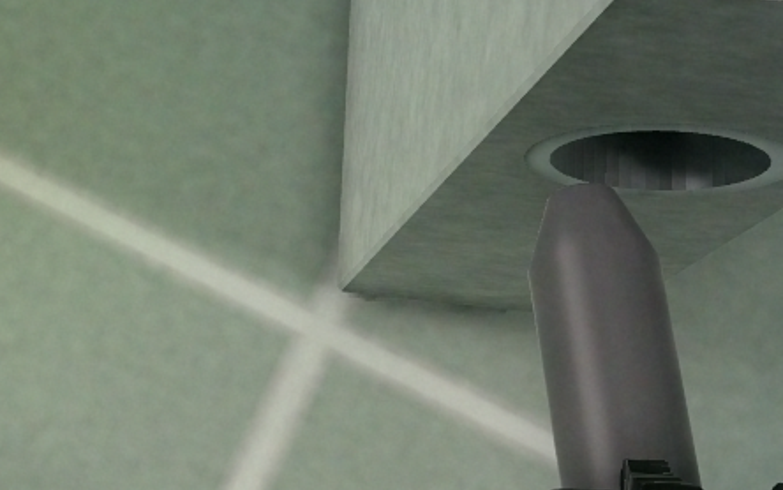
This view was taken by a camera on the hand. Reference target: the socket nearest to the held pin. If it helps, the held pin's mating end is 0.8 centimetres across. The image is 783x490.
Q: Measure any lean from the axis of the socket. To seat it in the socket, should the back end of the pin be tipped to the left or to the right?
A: left

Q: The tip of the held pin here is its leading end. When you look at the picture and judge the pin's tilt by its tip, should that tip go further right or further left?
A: The tip should go further right.

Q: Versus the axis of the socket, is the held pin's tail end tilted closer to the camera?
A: Yes

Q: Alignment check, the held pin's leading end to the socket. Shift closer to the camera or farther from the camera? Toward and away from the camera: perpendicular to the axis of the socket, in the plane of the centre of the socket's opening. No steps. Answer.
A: Farther

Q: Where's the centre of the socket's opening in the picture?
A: [658, 161]

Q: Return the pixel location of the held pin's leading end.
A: [580, 192]

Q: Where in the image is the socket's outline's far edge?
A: [656, 190]

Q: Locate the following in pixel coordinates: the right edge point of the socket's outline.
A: [771, 163]

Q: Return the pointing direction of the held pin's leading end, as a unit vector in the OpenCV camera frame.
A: [-0.01, -0.90, 0.43]

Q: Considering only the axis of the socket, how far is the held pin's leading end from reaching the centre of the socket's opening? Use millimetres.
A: 4 mm

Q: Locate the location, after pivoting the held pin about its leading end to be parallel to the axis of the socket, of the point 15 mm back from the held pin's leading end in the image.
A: [578, 425]

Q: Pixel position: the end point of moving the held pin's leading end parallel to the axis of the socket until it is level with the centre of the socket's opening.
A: [581, 138]
